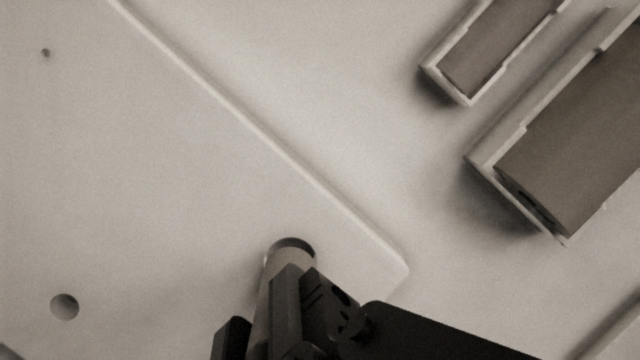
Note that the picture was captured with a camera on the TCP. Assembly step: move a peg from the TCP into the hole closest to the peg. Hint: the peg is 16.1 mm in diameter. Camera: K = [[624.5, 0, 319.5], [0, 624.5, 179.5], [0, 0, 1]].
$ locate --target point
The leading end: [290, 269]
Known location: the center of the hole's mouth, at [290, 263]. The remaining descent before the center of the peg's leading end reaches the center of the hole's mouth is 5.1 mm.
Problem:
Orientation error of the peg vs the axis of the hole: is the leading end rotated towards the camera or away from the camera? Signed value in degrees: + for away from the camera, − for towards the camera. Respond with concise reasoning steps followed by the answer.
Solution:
Leading end at [290, 269]
10 mm back along its center line: [288, 285]
If it were straight, that would be at [290, 281]
The difference has a component of 4.5 px away from the camera
At about 3.21 px/mm, that's 4.5 / 3.21 = 1.4 mm
Its back end leans asin(1.4 / 10) = 8° that way, so its leading end points towards the camera
Final answer: -8
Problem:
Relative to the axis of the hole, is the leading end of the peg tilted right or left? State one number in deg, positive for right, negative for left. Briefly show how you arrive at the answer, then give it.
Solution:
Leading end at [290, 269]
10 mm back along its center line: [288, 285]
If it were straight, that would be at [290, 281]
The difference has a component of 2.3 px left
At about 3.4 px/mm, that's 2.3 / 3.4 = 0.7 mm
Its back end leans asin(0.7 / 10) = 4° that way, so its leading end points right
Final answer: 4
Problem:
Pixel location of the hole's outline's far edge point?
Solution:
[290, 288]
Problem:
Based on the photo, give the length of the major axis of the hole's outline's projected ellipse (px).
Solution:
53
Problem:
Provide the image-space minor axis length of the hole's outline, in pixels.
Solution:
50
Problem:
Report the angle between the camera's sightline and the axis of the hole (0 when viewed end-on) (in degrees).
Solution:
19
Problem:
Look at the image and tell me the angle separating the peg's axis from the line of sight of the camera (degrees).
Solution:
28
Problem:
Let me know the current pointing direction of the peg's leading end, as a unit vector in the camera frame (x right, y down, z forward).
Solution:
[0.02, -0.34, 0.94]
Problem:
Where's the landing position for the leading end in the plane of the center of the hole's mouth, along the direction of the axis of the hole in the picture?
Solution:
[290, 264]
